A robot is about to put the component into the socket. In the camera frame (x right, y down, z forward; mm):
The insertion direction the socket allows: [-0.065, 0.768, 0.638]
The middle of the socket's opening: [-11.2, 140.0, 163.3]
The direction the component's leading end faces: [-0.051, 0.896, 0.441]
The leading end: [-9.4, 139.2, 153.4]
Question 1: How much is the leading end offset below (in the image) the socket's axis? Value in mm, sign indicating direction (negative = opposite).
7
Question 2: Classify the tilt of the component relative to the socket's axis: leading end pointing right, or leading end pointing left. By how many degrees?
Right, 0.7 degrees
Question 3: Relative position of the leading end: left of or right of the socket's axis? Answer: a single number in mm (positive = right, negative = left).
1
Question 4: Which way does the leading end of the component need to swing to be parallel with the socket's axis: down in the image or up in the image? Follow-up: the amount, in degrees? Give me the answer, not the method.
Up, 13.5 degrees
